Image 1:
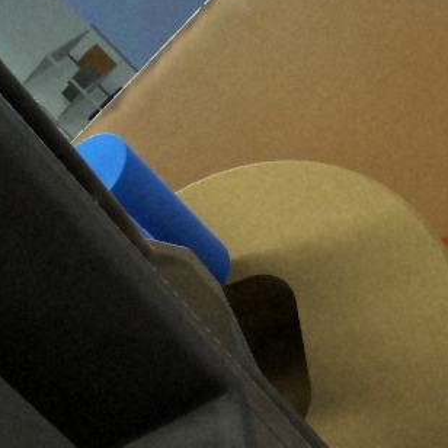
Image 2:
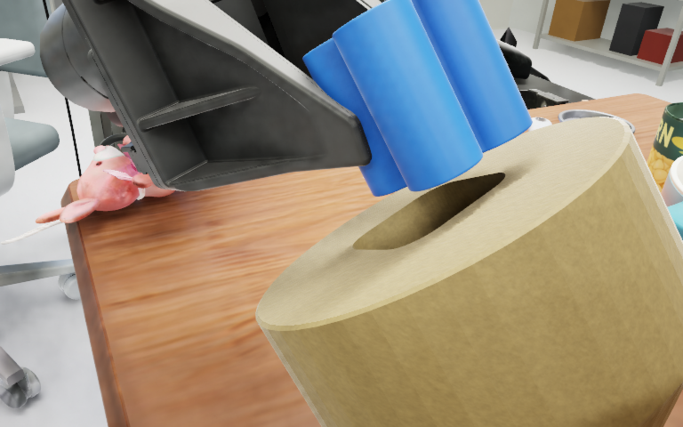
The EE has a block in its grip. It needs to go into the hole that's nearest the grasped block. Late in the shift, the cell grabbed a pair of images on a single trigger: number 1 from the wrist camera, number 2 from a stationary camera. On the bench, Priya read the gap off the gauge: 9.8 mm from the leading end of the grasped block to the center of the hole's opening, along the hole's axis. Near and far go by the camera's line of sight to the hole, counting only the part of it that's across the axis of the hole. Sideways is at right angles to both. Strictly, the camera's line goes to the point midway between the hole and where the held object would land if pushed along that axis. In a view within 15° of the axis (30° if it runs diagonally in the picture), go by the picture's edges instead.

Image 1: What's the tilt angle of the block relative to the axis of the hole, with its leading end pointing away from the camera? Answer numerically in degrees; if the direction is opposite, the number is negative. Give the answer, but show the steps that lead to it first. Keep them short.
Leading end at [161, 322]
10 mm back along its center line: [135, 300]
If it were straight, that would be at [135, 302]
The difference has a component of 1.4 px away from the camera
At about 3.46 px/mm, that's 1.4 / 3.46 = 0.4 mm
Its rear end leans asin(0.4 / 10) = 2° that way, so its leading end points towards the camera
Final answer: -2

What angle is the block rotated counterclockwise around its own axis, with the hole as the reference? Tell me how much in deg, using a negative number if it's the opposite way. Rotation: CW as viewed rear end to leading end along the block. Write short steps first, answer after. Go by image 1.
Across its leading end, its midline runs from [93, 349] to [235, 293]
Matched to the hole, that would run from [93, 347] to [235, 295]
So it's rolled about 2° counterclockwise
Final answer: +2

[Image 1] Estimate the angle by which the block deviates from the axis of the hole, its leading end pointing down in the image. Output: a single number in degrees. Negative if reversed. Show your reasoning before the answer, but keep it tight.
Leading end at [161, 322]
10 mm back along its center line: [135, 300]
If it were straight, that would be at [135, 302]
The difference has a component of 1.2 px up in the image
At about 4.85 px/mm, that's 1.2 / 4.85 = 0.2 mm
Its rear end leans asin(0.2 / 10) = 1° that way, so its leading end points down in the image
Final answer: +1

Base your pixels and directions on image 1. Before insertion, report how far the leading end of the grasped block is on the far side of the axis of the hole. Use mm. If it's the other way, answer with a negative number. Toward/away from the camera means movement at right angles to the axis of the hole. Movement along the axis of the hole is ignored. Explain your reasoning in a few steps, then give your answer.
Image 1: leading end at [161, 322], hole at [221, 367]
Image 2: leading end at [449, 160], hole at [424, 211]
Let g be the gap along the axis, d the offset away from image 1's camera, and s the offset downward in image 1
s ≈ 0.3 mm
In image 1 it looks 15.7 mm out along the axis: 0.61 g + 0.79 d = 15.7
In image 2 it looks 8.7 mm out along the axis: 0.98 g - 0.07 d + 0.21 s = 8.7
Solving: g = 9.7 mm, d = 12.4 mm
Final answer: +12.4
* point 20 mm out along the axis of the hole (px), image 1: [171, 328]
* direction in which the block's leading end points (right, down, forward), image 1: [0.57, 0.58, 0.58]
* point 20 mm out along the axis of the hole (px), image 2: [389, 146]
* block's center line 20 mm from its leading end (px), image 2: [414, 89]
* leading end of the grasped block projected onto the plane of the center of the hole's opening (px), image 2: [466, 193]
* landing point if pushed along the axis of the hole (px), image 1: [185, 340]

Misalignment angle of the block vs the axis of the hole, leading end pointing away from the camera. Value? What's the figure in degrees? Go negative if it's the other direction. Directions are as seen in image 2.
+2

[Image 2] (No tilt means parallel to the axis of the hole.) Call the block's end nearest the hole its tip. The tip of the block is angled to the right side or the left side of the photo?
It is angled to the left side.

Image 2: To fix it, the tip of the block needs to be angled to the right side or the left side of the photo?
It needs to be angled to the right side.

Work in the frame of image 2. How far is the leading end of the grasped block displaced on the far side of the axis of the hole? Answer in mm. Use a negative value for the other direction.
-3.4

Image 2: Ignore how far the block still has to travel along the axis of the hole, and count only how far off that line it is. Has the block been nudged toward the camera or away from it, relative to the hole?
Toward it
